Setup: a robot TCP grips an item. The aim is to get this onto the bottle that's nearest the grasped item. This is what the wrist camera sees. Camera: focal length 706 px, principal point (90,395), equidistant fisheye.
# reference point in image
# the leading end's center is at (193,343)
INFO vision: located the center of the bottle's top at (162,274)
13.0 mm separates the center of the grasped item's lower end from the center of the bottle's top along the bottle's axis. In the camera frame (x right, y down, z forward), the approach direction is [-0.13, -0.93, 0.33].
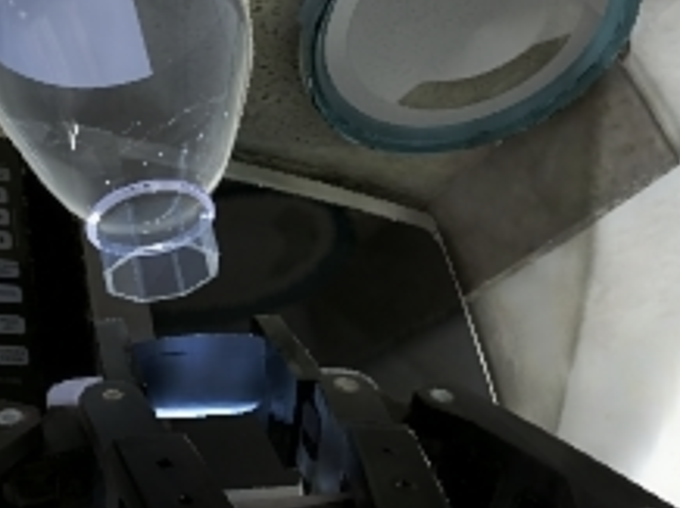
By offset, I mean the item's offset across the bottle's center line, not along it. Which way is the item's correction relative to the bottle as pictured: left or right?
Left

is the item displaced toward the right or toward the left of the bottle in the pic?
toward the right

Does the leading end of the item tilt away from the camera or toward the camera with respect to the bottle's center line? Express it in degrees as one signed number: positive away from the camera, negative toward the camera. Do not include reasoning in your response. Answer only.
-15

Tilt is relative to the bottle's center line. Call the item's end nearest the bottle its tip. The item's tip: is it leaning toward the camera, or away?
toward

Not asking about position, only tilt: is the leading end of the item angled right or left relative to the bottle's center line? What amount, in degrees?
Right, 7°

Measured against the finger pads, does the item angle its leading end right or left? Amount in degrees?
0°

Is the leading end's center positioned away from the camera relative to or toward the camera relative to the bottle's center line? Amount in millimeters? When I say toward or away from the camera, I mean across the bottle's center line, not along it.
Away, 11.7 mm

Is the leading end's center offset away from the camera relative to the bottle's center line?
Yes

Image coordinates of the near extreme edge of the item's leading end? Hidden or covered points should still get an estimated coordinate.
(189,333)

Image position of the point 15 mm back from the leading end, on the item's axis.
(197,408)

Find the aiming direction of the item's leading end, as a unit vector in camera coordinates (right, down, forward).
[-0.05, -1.00, 0.06]

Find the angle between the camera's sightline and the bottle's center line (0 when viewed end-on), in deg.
62°

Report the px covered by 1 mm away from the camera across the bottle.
2.1

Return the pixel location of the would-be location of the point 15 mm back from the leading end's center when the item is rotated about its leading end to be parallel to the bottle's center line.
(205,404)

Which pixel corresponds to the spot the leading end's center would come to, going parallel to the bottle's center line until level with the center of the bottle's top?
(183,293)
